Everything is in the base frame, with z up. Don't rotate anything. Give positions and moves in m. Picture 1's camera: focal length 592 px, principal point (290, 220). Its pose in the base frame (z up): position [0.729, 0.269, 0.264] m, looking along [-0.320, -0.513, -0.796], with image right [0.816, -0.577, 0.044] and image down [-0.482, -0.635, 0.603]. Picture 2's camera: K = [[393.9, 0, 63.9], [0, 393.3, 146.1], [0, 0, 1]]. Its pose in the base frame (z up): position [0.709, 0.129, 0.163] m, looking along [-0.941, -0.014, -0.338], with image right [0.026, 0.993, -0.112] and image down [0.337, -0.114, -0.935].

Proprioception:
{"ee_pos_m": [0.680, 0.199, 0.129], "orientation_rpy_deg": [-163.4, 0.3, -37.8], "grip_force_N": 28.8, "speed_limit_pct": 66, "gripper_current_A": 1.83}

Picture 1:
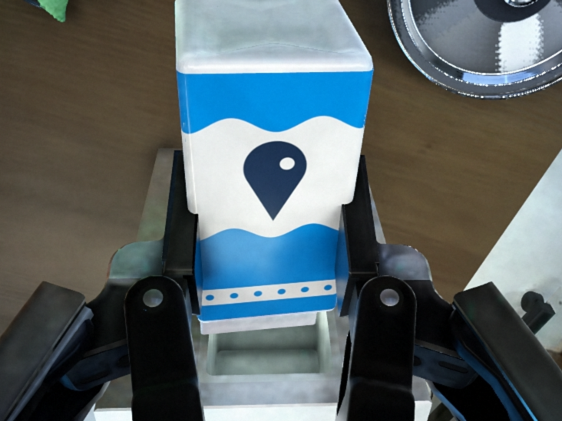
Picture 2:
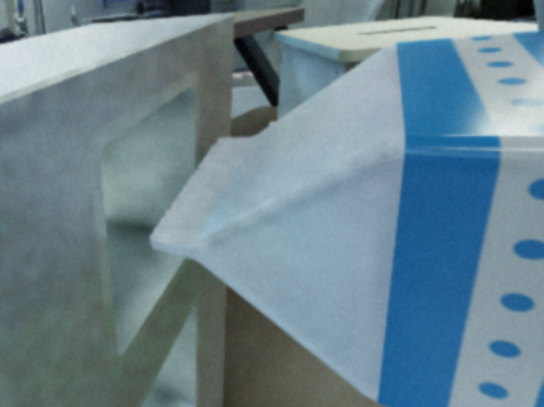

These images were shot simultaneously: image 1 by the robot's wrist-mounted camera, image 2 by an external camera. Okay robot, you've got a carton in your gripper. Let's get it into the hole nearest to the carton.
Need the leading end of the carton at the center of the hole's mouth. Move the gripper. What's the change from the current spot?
[0.000, -0.006, -0.005]
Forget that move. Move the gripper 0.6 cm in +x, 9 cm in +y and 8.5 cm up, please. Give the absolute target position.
[0.686, 0.289, 0.214]
